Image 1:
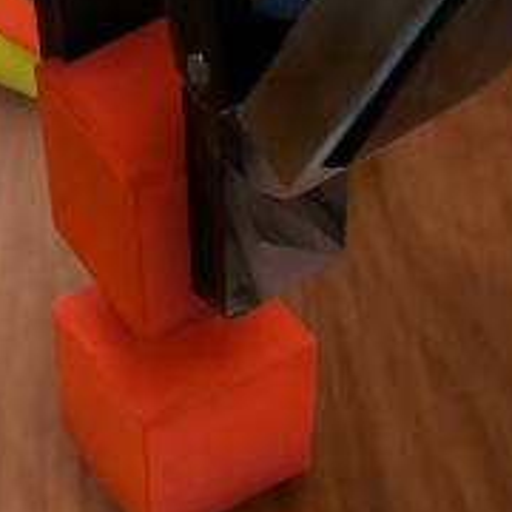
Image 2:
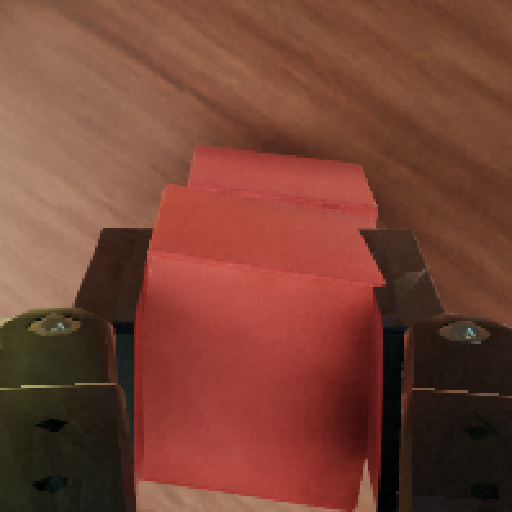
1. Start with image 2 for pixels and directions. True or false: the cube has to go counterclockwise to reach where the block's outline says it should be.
True.
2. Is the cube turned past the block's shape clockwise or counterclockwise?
clockwise
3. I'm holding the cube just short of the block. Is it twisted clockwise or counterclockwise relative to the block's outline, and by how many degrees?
Clockwise, 2 degrees.
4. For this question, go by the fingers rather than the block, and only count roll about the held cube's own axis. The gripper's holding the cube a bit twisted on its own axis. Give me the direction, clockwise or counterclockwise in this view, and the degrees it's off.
Clockwise, 8°
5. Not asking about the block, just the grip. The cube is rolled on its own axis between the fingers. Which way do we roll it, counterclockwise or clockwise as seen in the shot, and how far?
Counterclockwise, 8°
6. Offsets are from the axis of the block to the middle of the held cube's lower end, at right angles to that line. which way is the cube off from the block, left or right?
left
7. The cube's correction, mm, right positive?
2.5 mm
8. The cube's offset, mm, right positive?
-2.5 mm
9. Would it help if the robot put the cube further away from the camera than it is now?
Yes
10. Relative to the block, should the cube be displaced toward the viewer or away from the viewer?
Away from the viewer
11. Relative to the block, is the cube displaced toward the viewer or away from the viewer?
Toward the viewer
